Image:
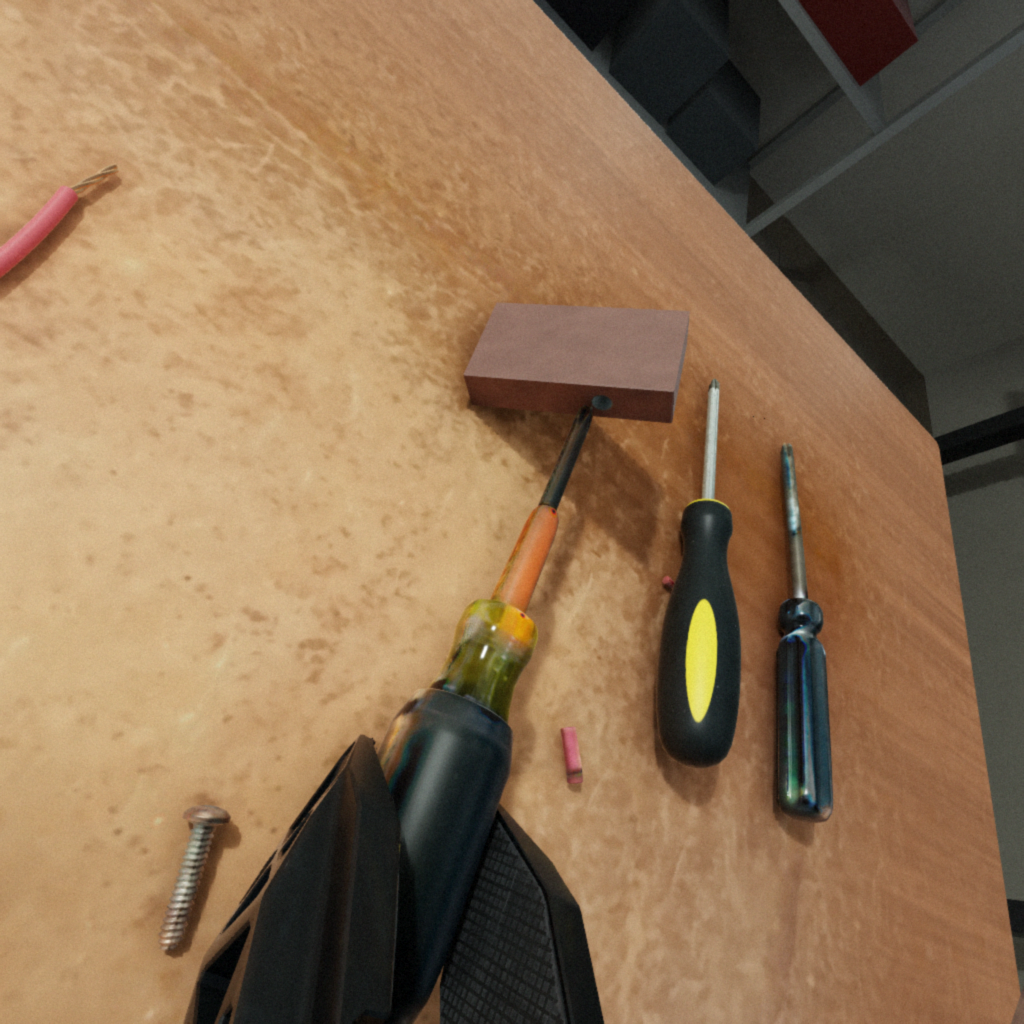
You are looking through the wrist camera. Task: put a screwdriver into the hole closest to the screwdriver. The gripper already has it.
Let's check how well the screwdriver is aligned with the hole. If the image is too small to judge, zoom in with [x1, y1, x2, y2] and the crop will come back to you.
[510, 370, 630, 490]
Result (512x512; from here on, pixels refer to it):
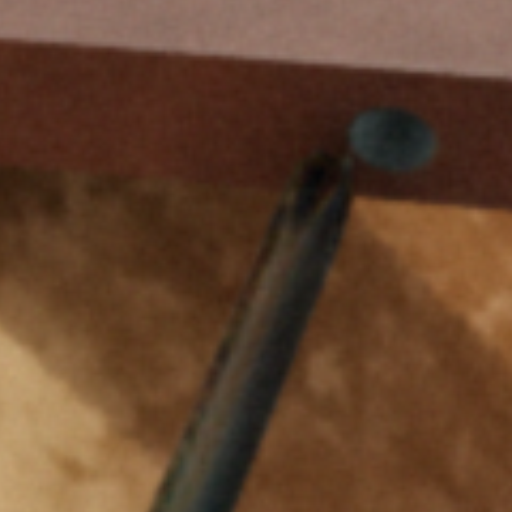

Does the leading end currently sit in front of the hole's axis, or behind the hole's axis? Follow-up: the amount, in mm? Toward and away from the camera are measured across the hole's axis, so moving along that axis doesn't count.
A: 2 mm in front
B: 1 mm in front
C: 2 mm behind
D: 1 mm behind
C

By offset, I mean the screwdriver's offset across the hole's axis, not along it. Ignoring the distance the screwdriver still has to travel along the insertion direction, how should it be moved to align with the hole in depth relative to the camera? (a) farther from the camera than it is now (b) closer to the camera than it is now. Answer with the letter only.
b

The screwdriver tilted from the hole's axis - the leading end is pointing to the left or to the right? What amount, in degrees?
Right, 4.9°

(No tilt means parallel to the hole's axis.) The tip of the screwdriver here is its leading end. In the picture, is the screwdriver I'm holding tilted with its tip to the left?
No

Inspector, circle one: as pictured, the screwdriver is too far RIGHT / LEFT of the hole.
Left

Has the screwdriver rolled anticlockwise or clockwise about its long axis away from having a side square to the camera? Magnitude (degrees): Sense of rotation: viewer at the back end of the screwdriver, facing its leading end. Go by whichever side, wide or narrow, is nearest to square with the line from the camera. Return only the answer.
Anticlockwise, 19.4°

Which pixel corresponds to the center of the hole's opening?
(392, 140)

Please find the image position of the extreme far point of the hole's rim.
(383, 168)

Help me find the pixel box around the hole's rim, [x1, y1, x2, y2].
[350, 109, 434, 169]

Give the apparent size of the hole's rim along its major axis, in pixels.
84 px

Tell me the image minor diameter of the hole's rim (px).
59 px

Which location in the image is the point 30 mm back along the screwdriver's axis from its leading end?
(190, 505)

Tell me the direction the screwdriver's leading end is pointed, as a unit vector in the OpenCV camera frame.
[0.35, -0.77, 0.53]

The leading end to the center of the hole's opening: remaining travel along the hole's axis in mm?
1 mm

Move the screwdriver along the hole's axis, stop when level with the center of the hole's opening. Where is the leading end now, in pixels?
(337, 153)

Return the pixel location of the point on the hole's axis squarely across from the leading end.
(389, 150)
